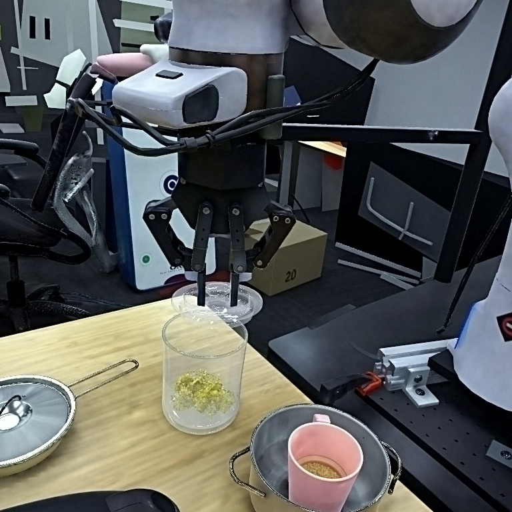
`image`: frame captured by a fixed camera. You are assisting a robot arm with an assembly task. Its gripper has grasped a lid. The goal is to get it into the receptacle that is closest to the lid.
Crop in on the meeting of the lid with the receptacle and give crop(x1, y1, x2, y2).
crop(120, 210, 300, 390)
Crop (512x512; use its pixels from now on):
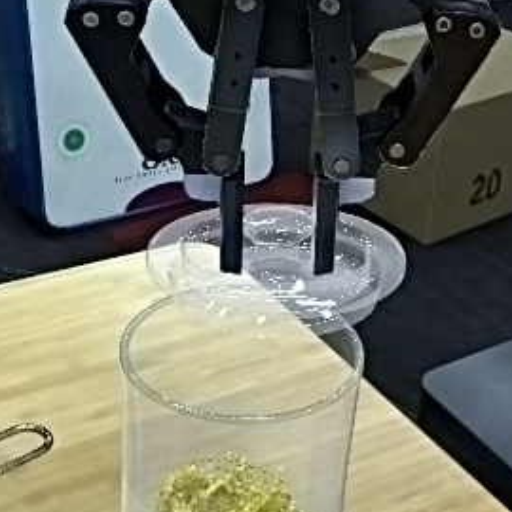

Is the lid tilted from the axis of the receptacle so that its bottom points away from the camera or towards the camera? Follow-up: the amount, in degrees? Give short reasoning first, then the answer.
If it were straight, the lid would be seen about 59° from end-on
It's seen about 67° from end-on
Its back end leans 67 - 59 = 8° away from the camera, so its bottom points towards the camera
Answer: Towards, 8°

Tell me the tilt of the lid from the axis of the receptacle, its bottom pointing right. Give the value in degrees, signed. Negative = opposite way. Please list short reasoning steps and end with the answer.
Bottom at [275, 295]
20 mm back along its center line: [277, 241]
If it were straight, that would be at [279, 244]
The difference has a component of 1.9 px left
At about 2.94 px/mm, that's 1.9 / 2.94 = 0.6 mm
Its back end leans asin(0.6 / 20) = 2° that way, so its bottom points right
Answer: 2

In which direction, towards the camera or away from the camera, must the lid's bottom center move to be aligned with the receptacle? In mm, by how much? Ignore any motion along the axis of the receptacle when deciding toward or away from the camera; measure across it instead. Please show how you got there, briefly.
Bottom at [275, 295], receptacle at [243, 346]
Gap along the axis ≈ 23.4 mm
Pushed straight in, it lands at [271, 352]
Its miss has a component of 4.5 px towards the camera
Scale that way ≈ 1.57 px/mm
Offset = 4.5 / 1.57 = 2.9 mm
Answer: Away, 2.9 mm

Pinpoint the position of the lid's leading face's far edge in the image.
[277, 257]

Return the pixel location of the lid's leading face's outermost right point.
[377, 298]

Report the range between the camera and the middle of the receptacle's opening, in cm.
49.6 cm
